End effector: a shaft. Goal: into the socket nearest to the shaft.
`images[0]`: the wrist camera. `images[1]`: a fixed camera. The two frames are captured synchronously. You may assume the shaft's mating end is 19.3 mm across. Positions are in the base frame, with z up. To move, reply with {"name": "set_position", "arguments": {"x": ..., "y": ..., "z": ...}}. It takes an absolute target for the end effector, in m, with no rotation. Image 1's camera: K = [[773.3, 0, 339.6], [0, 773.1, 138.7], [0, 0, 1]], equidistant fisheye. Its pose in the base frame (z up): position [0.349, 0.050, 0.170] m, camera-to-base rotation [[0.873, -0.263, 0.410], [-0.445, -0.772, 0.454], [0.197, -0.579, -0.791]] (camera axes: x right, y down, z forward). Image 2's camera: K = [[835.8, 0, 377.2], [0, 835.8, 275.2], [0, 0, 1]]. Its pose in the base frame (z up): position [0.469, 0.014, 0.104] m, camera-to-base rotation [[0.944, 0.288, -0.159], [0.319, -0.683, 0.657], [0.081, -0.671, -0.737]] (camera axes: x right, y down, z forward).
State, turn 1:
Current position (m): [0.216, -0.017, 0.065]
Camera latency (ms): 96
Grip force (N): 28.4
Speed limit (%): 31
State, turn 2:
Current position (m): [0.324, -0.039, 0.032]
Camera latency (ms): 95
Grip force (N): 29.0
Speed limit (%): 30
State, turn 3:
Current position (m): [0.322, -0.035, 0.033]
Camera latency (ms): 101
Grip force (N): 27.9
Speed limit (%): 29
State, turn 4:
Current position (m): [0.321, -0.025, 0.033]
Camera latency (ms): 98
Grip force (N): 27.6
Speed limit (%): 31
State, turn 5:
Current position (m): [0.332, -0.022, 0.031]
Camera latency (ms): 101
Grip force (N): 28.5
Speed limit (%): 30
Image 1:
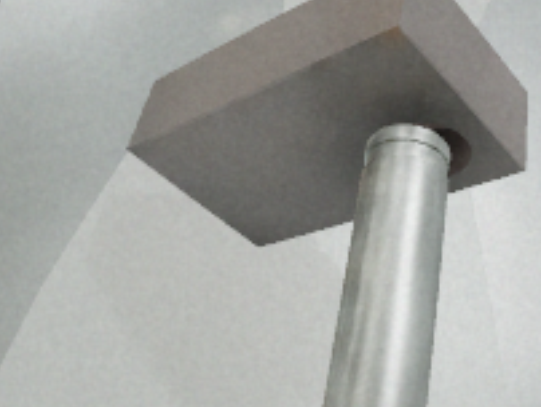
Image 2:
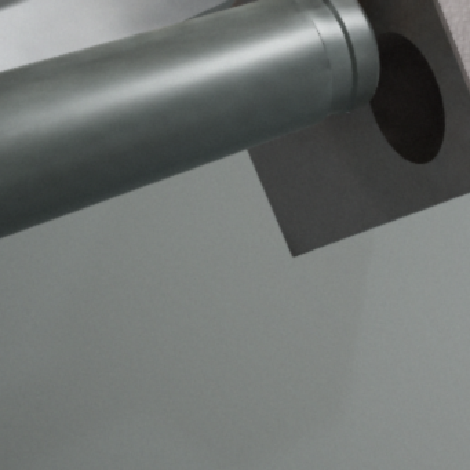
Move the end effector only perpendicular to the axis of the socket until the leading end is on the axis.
{"name": "set_position", "arguments": {"x": 0.337, "y": -0.026, "z": 0.022}}
